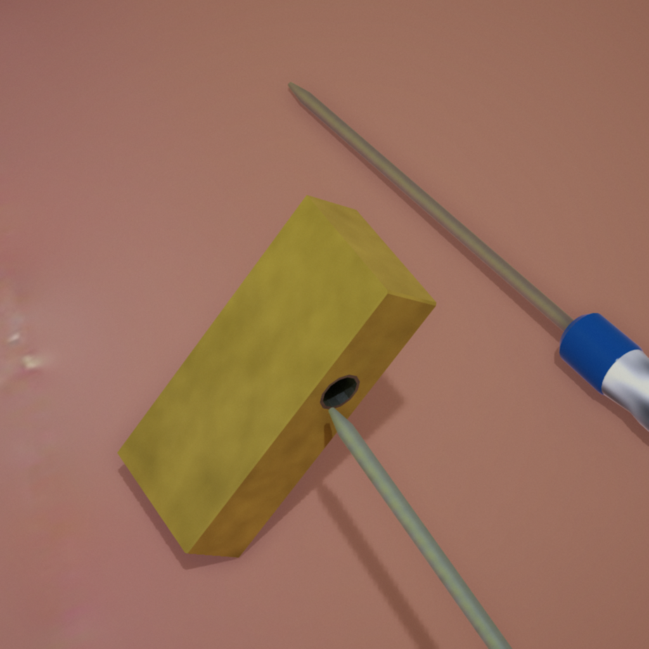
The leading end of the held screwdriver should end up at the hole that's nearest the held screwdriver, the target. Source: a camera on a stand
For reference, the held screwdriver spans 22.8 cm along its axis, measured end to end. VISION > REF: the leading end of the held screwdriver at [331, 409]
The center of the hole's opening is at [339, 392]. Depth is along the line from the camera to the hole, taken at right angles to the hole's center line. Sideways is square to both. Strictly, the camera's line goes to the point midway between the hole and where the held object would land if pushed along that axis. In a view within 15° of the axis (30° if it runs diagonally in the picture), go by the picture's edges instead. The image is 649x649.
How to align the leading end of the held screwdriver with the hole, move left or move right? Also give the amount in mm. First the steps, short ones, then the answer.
Leading end at [331, 409], hole at [339, 392]
Gap along the axis ≈ 3.6 mm
Pushed straight in, it lands at [323, 399]
Its miss has a component of 17.6 px left
Scale that way ≈ 4.31 px/mm
Offset = 17.6 / 4.31 = 4.1 mm
=> right, 4.1 mm
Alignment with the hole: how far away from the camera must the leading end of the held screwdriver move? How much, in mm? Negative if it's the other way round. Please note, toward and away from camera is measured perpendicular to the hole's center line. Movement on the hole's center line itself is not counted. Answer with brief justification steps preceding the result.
Leading end at [331, 409], hole at [339, 392]
Gap along the axis ≈ 3.6 mm
Pushed straight in, it lands at [323, 399]
Its miss has a component of 4.5 px towards the camera
Scale that way ≈ 2.29 px/mm
Offset = 4.5 / 2.29 = 2.0 mm
=> 2.0
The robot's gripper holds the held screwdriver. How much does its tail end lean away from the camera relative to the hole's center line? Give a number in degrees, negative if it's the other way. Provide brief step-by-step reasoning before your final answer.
Leading end at [331, 409]
50 mm back along its center line: [441, 566]
If it were straight, that would be at [452, 564]
The difference has a component of 5.0 px towards the camera
At about 2.06 px/mm, that's 5.0 / 2.06 = 2.4 mm
Its tail end leans asin(2.4 / 50) = 3° that way, so its leading end points away from the camera
=> -3
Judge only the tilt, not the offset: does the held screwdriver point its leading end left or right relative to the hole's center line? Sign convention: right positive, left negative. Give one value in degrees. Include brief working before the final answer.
Leading end at [331, 409]
50 mm back along its center line: [441, 566]
If it were straight, that would be at [452, 564]
The difference has a component of 9.2 px left
At about 4.64 px/mm, that's 9.2 / 4.64 = 2.0 mm
Its tail end leans asin(2.0 / 50) = 2° that way, so its leading end points right
=> 2
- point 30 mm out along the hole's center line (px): [410, 481]
